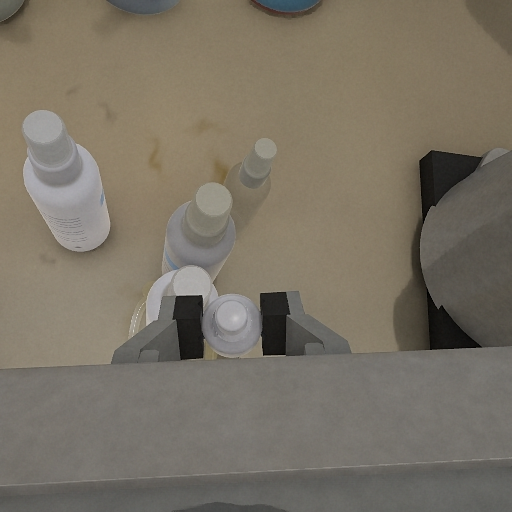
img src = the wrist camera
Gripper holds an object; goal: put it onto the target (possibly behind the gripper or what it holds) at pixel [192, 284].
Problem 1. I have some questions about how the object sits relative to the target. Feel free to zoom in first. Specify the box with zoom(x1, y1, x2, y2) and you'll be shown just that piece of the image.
zoom(130, 250, 330, 450)
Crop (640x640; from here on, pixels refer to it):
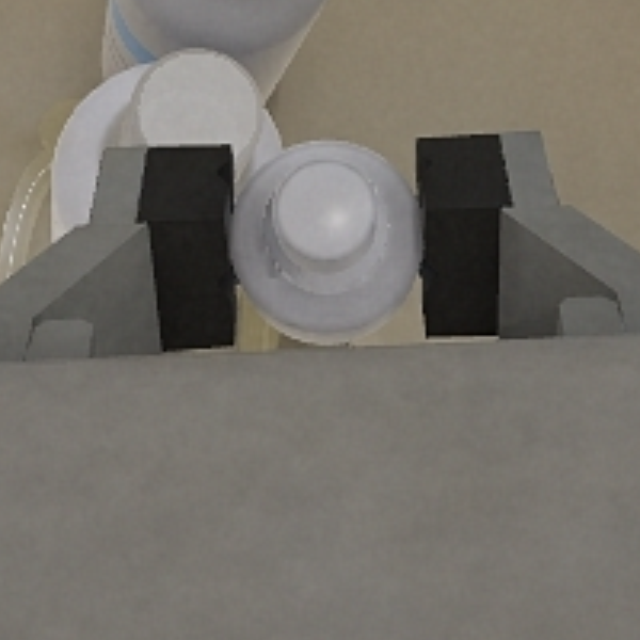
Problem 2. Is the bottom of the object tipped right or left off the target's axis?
right
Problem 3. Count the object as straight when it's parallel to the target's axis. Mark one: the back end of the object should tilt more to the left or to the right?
right
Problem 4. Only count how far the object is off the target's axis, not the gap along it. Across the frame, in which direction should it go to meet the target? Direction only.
left
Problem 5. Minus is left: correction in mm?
-15.1 mm
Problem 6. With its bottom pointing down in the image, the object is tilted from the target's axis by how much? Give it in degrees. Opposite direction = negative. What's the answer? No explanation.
0
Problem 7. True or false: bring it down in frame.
False
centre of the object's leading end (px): [328, 252]
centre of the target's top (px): [198, 110]
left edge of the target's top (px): [133, 108]
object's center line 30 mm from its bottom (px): [325, 214]
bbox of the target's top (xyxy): [135, 50, 260, 172]
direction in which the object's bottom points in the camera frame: [-0.04, 0.27, 0.96]
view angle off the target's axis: 13°
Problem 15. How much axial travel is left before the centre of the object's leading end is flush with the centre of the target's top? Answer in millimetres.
Hard to tell from nearly end-on: roughly 0 to 18 mm. A look from the side would help.
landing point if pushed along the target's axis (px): [312, 263]
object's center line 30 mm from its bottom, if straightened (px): [376, 217]
